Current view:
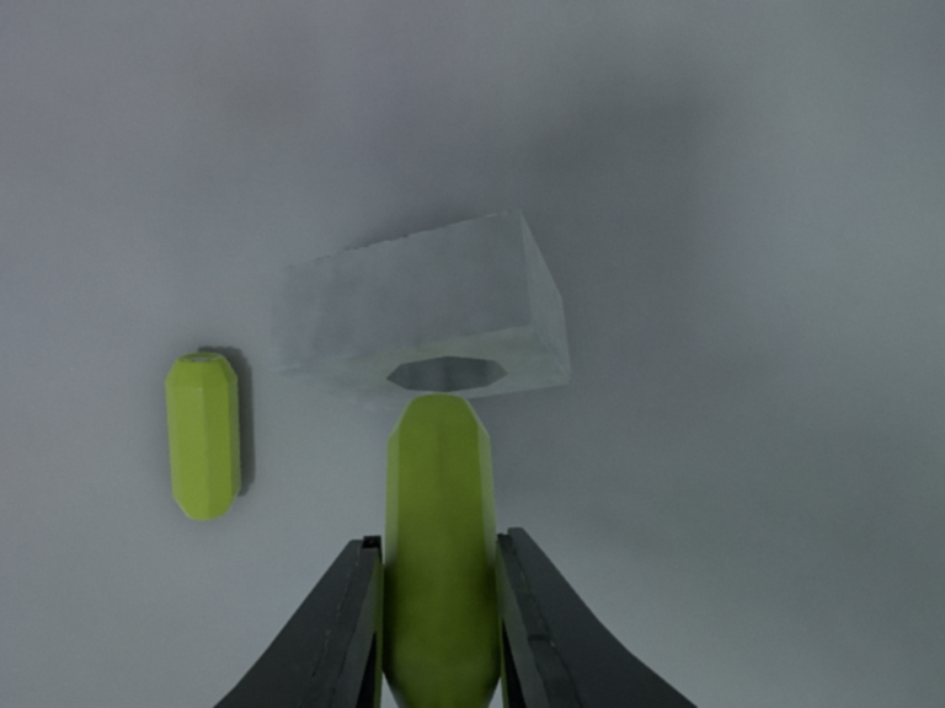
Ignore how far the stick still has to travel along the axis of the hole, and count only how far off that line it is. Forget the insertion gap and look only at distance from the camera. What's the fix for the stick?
Move it toward the camera.

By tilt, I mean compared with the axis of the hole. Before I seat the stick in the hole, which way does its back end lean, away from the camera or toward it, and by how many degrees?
Toward the camera, by 10 degrees.

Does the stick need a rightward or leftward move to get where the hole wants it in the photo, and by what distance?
Rightward, 2.2 mm

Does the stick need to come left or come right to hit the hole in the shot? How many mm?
Right, 2.2 mm

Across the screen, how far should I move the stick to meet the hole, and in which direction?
2.2 mm to the right
